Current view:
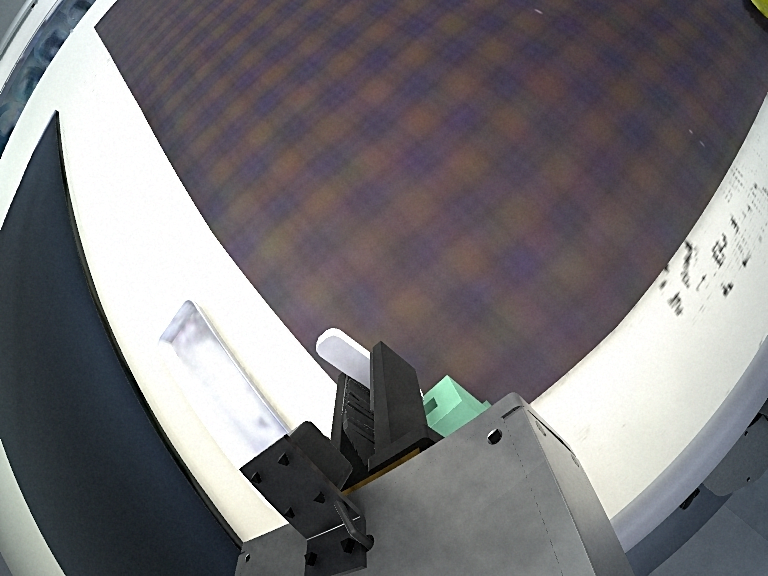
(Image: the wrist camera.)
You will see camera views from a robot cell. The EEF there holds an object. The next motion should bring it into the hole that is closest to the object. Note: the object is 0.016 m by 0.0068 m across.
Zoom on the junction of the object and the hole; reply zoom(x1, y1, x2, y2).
zoom(340, 360, 450, 470)
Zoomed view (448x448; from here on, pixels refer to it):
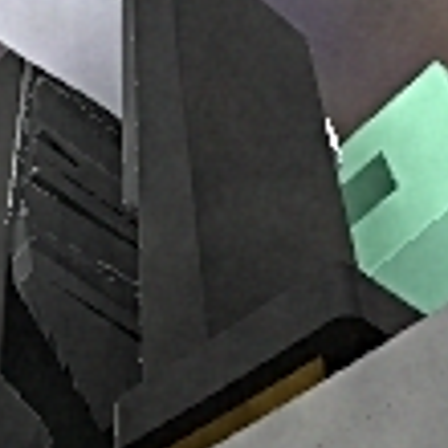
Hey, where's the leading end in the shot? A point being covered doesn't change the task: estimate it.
(312, 178)
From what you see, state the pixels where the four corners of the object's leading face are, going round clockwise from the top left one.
(276, 186), (340, 138), (349, 169), (283, 217)
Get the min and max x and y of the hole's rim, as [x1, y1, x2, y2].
[295, 150, 398, 262]
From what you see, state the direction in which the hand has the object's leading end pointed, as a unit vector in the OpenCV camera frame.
[0.69, 0.60, 0.40]
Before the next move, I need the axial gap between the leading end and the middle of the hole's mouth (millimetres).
8.4
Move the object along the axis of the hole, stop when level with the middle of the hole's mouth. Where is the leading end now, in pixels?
(347, 203)
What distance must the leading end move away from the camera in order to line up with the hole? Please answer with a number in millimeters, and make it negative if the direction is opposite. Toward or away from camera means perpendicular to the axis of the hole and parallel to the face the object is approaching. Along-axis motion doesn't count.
-0.1
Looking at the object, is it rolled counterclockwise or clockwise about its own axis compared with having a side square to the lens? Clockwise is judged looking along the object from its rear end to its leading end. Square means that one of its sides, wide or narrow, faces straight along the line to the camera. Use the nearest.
clockwise
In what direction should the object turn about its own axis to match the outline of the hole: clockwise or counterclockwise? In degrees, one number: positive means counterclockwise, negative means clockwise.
7
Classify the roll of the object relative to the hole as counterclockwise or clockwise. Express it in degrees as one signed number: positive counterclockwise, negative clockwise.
-7
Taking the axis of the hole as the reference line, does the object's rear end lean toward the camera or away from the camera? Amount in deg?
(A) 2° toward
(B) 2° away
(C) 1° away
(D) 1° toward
A
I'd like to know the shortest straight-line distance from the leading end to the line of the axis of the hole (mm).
0.6
